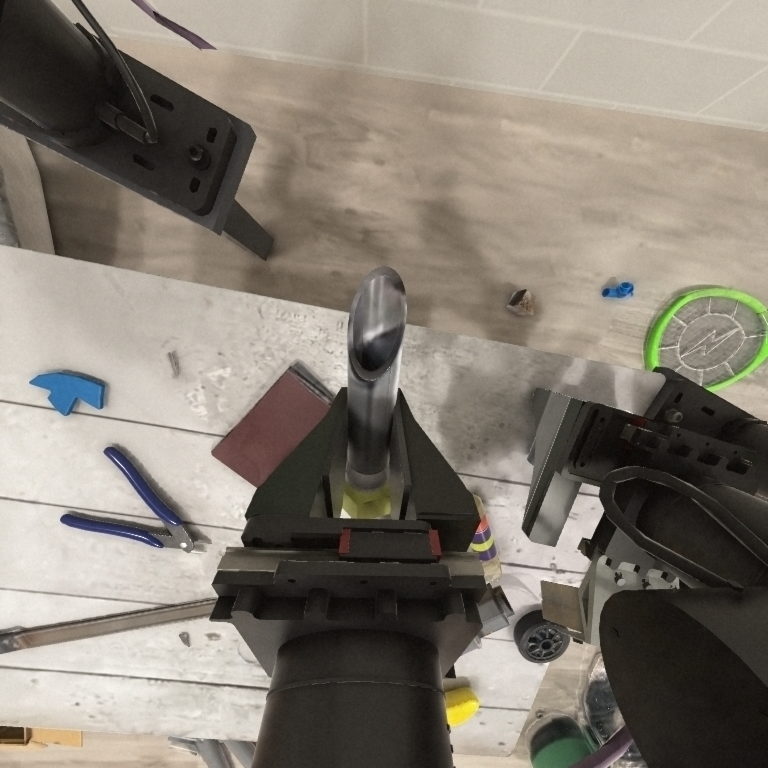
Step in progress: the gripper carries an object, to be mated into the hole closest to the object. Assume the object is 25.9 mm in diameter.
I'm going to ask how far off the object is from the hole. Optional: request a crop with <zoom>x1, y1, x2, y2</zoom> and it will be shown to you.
<zoom>240, 290, 490, 540</zoom>
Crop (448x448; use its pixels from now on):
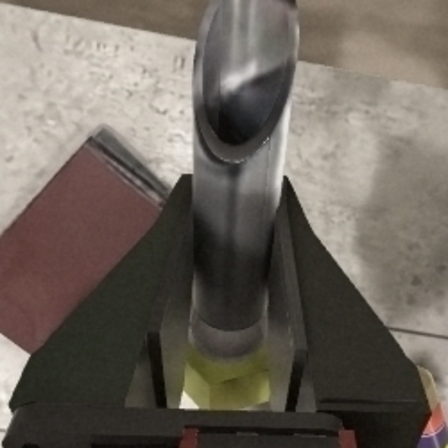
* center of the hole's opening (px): (228, 322)
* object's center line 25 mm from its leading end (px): (233, 247)
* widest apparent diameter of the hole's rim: 75 px
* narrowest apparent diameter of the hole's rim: 70 px
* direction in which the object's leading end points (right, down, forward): [-0.07, 0.83, 0.55]
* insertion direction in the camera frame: [-0.08, 0.71, 0.70]
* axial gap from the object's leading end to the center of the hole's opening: 16.0 mm
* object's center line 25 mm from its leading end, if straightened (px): (233, 259)

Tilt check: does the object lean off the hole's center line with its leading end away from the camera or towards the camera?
towards

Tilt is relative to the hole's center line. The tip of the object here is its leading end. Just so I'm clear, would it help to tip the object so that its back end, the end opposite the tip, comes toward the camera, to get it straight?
Yes
